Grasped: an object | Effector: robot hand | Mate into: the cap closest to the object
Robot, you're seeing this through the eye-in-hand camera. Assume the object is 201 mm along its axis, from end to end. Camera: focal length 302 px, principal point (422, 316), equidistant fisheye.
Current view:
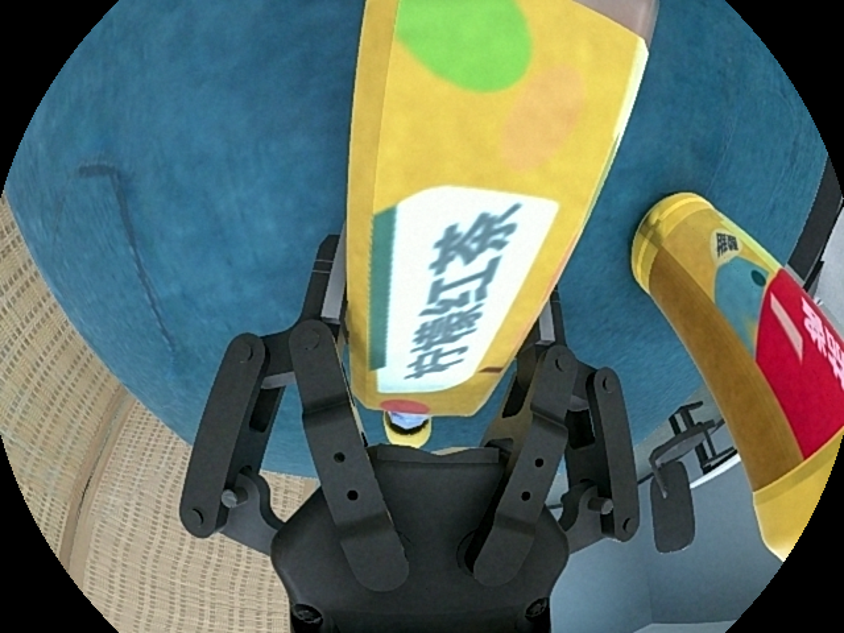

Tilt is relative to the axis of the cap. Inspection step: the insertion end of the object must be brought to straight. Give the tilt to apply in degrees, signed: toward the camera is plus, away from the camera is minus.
3.1°
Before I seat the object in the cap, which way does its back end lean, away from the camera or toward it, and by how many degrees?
Toward the camera, by 3.1 degrees.
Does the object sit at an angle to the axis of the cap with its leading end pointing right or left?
left
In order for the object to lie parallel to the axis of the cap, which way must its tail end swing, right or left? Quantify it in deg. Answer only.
left, 8.4 deg
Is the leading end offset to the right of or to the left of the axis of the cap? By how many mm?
0 mm
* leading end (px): (407, 410)
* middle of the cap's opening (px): (407, 415)
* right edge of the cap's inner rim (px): (428, 413)
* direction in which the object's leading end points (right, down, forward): [-0.15, 0.70, 0.70]
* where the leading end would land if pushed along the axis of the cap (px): (407, 414)
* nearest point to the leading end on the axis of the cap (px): (406, 411)
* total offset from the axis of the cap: 1 mm
